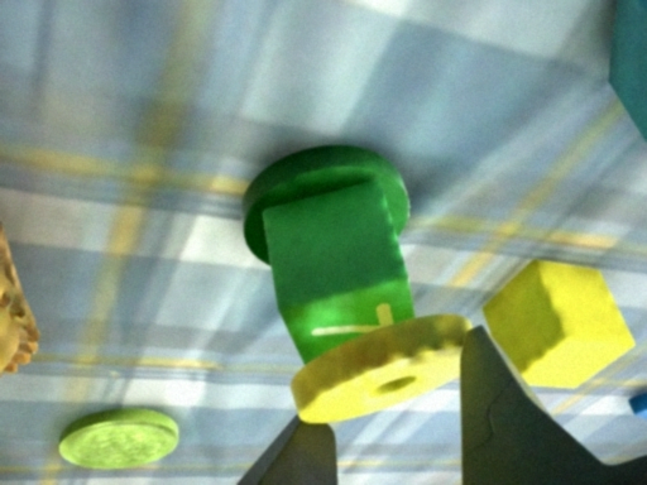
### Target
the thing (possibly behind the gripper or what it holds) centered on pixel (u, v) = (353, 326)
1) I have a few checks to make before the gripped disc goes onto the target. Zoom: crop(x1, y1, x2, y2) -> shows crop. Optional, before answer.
crop(230, 160, 520, 450)
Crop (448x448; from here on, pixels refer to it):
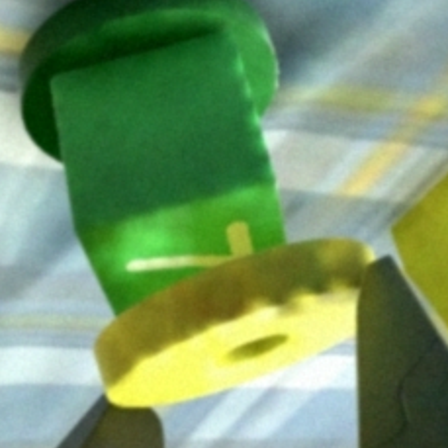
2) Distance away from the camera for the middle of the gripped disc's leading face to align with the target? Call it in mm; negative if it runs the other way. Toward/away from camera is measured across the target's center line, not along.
-1.6
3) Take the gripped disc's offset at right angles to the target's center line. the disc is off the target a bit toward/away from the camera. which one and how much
away, 1.6 mm
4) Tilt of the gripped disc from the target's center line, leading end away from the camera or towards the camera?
towards
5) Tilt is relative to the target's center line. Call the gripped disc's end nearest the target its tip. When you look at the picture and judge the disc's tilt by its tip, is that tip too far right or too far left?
The tip is too far left.
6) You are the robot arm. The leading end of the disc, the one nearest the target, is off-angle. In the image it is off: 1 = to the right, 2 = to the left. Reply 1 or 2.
2
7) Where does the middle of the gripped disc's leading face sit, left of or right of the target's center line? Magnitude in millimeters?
4.5 mm right
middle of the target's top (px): (190, 257)
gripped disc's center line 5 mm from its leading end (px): (244, 333)
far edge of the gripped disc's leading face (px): (235, 336)
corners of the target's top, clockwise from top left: (71, 233), (278, 181), (295, 279), (115, 323)
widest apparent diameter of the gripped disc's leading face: 296 px
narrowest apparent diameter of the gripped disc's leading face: 75 px
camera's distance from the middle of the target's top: 17.2 cm
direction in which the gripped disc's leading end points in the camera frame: [-0.32, -0.86, 0.41]
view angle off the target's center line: 60 deg
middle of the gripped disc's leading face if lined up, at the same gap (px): (201, 304)
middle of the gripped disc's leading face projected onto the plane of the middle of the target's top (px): (220, 256)
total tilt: 14 deg
